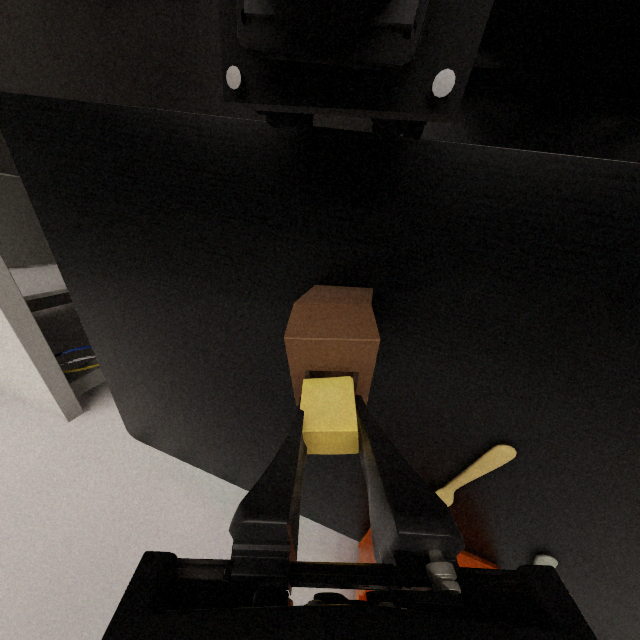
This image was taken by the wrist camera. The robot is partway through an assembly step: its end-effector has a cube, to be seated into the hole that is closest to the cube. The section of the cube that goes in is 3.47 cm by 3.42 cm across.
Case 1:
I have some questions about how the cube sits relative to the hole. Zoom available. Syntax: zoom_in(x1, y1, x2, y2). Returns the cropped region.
zoom_in(270, 350, 380, 460)
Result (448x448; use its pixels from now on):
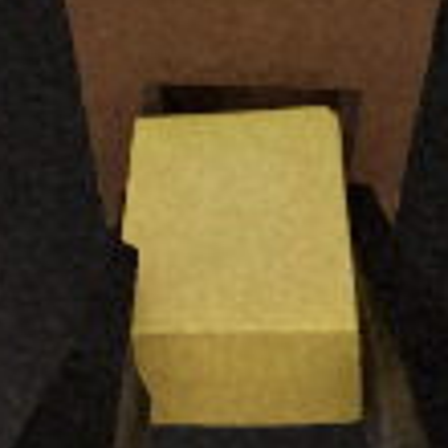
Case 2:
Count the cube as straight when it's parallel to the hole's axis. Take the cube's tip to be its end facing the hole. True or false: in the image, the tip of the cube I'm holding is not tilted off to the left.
False
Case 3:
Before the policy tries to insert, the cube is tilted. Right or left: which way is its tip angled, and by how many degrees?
Left, 2 degrees
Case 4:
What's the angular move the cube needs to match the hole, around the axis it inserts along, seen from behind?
7 degrees clockwise
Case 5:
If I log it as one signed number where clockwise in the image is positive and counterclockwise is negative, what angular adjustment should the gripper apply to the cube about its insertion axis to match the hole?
7°
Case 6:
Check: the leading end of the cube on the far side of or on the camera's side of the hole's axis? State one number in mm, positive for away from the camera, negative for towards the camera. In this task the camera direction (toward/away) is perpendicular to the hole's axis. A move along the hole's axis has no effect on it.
-2
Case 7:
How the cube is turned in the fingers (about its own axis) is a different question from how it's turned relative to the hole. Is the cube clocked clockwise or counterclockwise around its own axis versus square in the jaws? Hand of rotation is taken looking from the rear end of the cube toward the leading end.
Counterclockwise
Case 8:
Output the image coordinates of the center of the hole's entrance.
(248, 151)
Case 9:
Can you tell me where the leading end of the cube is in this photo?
(245, 167)
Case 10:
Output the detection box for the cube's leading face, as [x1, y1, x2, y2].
[133, 102, 345, 222]
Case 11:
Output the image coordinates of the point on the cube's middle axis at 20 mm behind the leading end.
(247, 278)
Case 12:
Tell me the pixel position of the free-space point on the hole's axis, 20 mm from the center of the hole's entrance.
(246, 256)
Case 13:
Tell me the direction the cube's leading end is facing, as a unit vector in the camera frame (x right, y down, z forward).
[0.03, -0.62, 0.79]
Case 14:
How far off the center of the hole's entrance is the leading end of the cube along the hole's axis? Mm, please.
4 mm
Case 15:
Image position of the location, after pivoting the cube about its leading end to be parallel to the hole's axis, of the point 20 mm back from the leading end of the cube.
(243, 277)
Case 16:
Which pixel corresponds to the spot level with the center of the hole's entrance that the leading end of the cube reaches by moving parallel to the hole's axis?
(245, 145)
